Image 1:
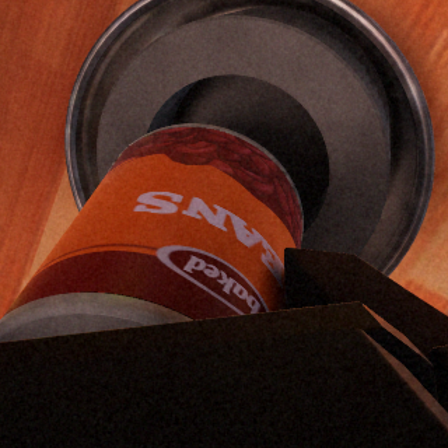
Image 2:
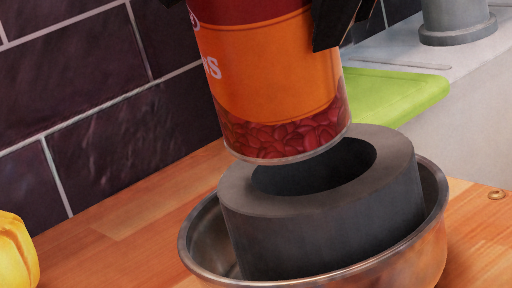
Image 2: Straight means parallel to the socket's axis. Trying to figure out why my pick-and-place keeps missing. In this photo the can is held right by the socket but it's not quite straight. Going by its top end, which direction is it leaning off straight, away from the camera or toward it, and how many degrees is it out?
Toward the camera, 9°
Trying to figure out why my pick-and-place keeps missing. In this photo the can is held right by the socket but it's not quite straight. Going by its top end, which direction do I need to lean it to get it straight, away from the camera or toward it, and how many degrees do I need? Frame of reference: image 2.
Away from the camera, 9°
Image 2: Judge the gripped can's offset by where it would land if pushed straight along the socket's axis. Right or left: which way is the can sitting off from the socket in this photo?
left
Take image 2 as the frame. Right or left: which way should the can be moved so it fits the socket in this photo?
right
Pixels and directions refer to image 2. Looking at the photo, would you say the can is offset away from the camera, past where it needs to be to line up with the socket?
No
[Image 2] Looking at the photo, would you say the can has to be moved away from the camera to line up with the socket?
Yes
